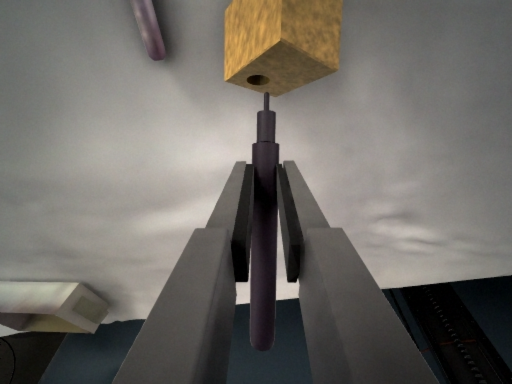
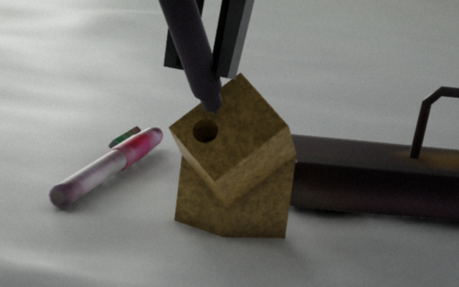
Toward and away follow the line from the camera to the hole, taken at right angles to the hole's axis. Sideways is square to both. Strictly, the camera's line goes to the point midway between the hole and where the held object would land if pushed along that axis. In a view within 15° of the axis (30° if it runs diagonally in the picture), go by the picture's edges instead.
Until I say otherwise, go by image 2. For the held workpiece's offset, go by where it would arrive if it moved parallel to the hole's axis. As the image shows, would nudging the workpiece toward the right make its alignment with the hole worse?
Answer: Yes
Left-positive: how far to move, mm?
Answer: 6 mm
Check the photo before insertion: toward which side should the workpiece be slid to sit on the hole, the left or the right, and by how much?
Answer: The left, 6 mm
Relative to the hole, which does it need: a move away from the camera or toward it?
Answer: toward
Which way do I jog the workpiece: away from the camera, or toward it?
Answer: toward
